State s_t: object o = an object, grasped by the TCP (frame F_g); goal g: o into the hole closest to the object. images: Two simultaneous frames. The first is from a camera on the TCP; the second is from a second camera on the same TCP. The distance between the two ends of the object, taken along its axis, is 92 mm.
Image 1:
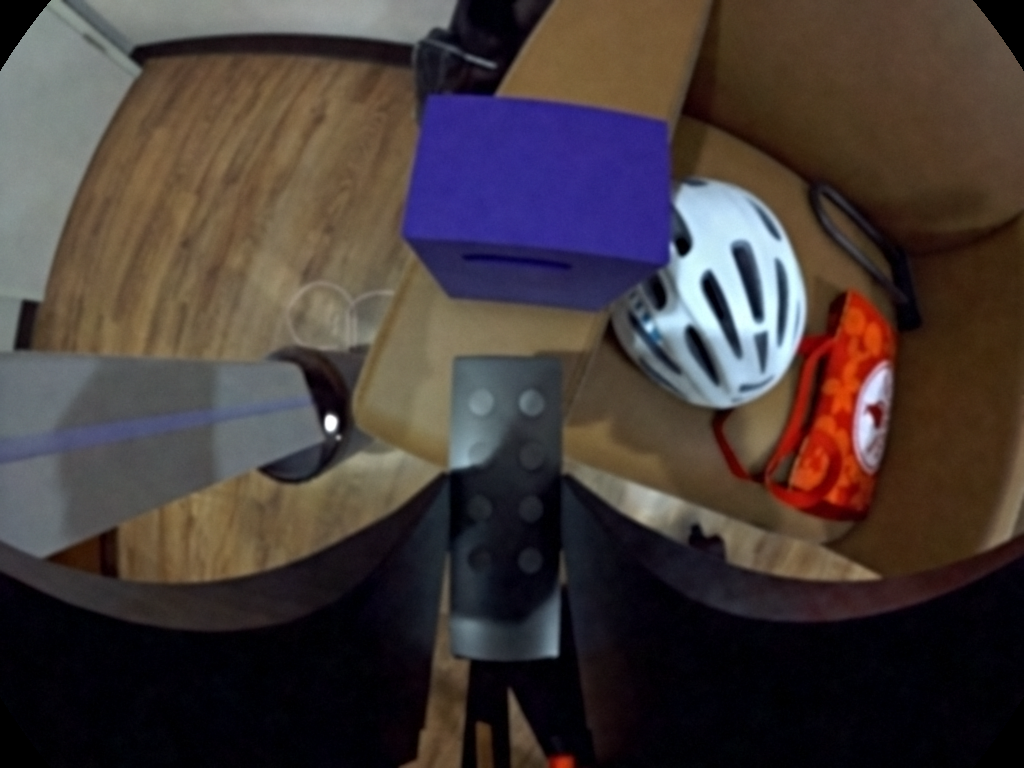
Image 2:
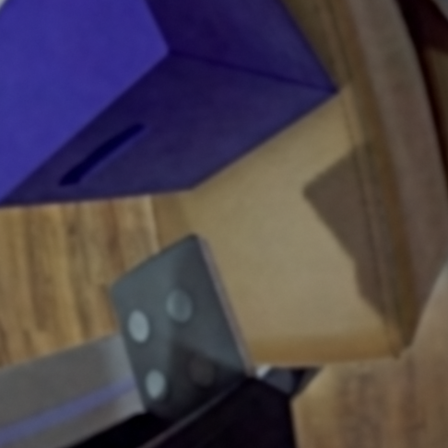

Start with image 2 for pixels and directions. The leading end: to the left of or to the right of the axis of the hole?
Right
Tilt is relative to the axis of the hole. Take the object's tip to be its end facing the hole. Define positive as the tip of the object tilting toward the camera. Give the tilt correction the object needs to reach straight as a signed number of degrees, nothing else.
11.6
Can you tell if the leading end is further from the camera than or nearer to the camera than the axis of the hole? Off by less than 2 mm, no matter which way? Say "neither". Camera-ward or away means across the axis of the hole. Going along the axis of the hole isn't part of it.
Further
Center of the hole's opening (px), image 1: (516, 261)
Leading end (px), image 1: (507, 358)
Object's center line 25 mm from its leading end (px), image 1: (506, 442)
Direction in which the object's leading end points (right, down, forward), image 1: [0.01, -0.98, 0.18]
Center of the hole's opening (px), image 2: (99, 157)
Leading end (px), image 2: (152, 262)
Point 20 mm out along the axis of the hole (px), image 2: (128, 231)
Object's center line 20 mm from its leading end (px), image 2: (177, 340)
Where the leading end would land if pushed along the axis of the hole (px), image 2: (111, 157)
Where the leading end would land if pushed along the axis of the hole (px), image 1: (516, 265)
